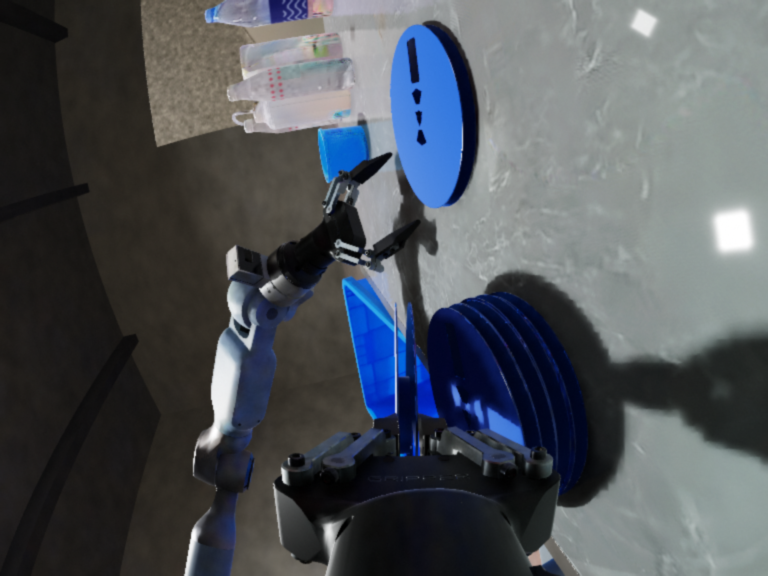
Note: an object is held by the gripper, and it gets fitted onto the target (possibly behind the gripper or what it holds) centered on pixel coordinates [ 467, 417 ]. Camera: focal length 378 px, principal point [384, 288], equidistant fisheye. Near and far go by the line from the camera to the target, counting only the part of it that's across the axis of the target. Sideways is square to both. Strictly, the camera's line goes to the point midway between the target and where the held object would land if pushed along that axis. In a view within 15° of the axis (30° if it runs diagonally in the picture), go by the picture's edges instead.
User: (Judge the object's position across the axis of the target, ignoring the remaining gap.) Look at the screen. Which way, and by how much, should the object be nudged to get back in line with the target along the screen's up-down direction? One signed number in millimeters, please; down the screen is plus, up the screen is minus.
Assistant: +16 mm
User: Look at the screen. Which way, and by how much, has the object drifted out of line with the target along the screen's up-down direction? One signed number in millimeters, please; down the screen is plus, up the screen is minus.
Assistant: -16 mm
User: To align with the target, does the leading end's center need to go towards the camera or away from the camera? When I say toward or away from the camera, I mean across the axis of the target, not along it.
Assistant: Towards
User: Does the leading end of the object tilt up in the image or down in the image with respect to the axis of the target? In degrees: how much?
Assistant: Down, 15.8°
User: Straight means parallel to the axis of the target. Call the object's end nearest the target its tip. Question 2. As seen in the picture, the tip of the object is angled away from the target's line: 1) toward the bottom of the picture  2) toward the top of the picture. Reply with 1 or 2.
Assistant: 1
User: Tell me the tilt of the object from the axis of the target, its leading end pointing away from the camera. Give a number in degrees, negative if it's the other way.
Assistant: -7.0
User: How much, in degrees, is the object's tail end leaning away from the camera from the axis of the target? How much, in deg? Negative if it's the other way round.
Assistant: 7.0
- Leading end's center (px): [410, 415]
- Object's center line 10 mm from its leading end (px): [398, 415]
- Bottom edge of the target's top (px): [499, 520]
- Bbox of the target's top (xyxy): [427, 307, 528, 522]
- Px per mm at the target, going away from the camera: 0.4
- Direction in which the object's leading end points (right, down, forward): [1.00, -0.01, -0.02]
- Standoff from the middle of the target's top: 4.1 cm
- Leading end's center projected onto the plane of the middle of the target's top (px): [458, 400]
